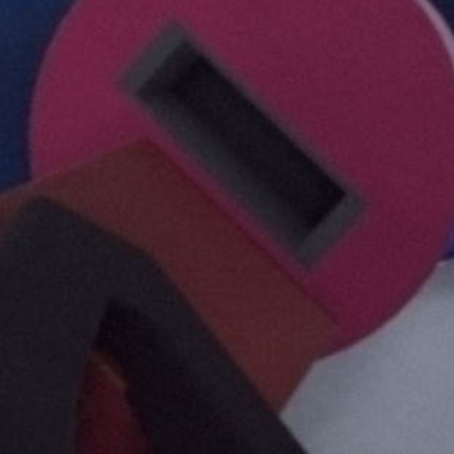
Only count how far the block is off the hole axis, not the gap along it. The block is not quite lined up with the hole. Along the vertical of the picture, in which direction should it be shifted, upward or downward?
Upward

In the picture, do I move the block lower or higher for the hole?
Move it higher in the picture.

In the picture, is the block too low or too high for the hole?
It's too low in the picture.

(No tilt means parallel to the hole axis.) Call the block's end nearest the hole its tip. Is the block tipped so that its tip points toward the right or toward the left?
Its tip points toward the right.

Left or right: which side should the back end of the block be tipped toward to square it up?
Right

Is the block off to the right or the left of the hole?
It's off to the right.

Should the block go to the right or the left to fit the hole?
It should go to the left.

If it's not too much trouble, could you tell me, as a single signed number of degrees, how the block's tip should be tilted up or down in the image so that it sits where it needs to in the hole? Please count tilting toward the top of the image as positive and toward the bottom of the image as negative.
-4°

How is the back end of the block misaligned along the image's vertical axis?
Tilted down
